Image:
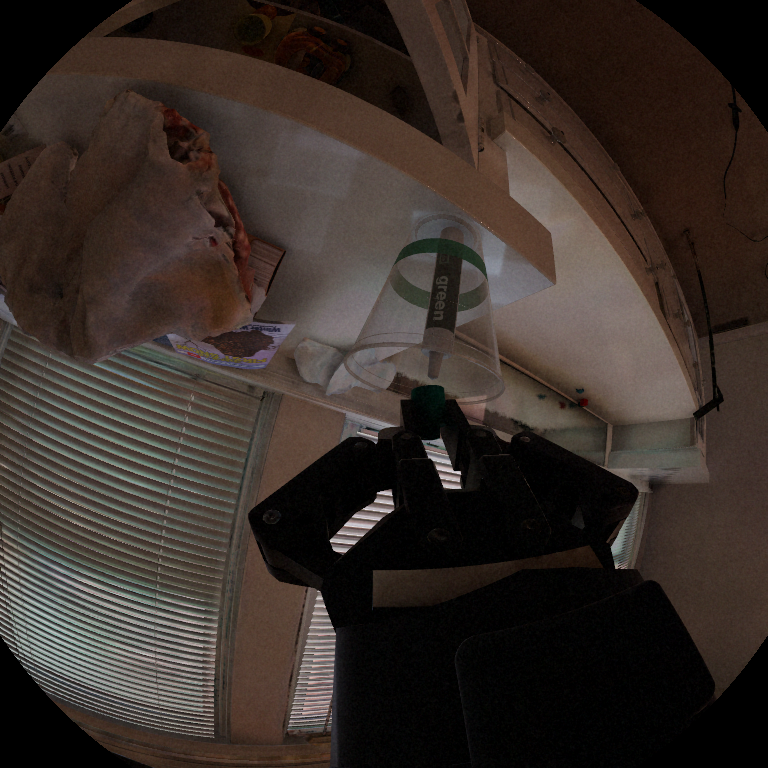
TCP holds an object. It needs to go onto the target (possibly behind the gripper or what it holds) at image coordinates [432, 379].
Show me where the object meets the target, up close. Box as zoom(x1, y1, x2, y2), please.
zoom(380, 350, 480, 450)
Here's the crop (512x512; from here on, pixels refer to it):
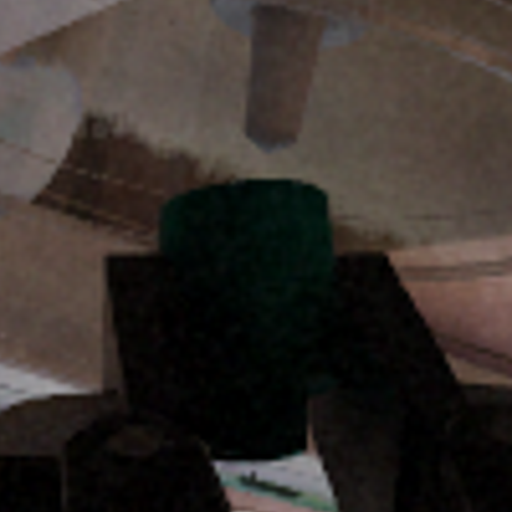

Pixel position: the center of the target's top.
[268, 149]

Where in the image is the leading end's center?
[241, 201]

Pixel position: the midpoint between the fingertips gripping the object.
[240, 337]

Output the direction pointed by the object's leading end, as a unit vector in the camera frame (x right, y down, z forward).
[-0.02, -0.95, 0.31]

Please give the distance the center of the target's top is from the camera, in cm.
17.4 cm

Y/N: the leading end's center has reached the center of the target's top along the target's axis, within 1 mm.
No

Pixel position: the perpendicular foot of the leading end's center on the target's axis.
[259, 204]

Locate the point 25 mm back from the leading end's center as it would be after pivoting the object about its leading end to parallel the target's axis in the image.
[200, 432]

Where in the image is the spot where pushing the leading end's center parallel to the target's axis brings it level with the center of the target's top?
[251, 145]

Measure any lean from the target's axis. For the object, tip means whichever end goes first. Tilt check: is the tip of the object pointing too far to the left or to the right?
left

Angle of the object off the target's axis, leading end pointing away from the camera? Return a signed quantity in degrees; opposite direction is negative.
+1
